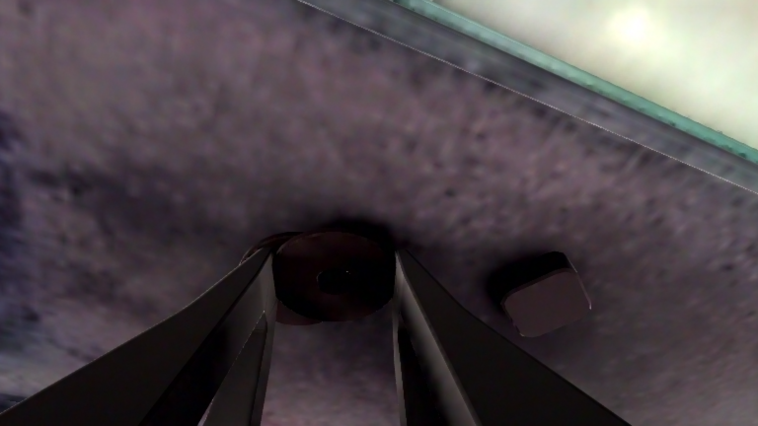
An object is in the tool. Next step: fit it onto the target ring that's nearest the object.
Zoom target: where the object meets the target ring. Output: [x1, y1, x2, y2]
[190, 90, 500, 400]
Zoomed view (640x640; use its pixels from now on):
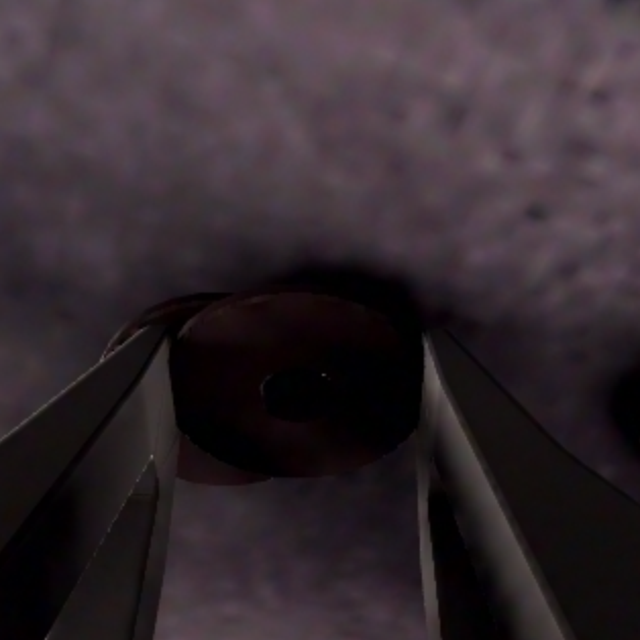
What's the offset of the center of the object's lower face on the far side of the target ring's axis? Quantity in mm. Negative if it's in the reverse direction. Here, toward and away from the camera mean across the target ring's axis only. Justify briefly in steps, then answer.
Leading end at [298, 381], target ring at [222, 401]
Gap along the axis ≈ 4.3 mm
Pushed straight on, it lands at [299, 356]
Its miss has a component of 50.5 px toward the camera
Scale that way ≈ 6.52 px/mm
Offset = 50.5 / 6.52 = 7.7 mm
=> -7.7
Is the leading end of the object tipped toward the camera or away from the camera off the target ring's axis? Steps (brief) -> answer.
If it were straight, the object would be seen about 41° from end-on
It's seen about 47° from end-on
Its tail end leans 47 - 41 = 6° away from the camera, so its leading end points toward the camera
=> toward
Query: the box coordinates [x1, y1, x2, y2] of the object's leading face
[165, 281, 430, 465]
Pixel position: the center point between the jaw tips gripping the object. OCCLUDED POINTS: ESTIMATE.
[299, 370]
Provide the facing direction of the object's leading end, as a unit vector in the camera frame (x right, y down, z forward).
[-0.04, -0.63, 0.78]
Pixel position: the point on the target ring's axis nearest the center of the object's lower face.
[218, 427]
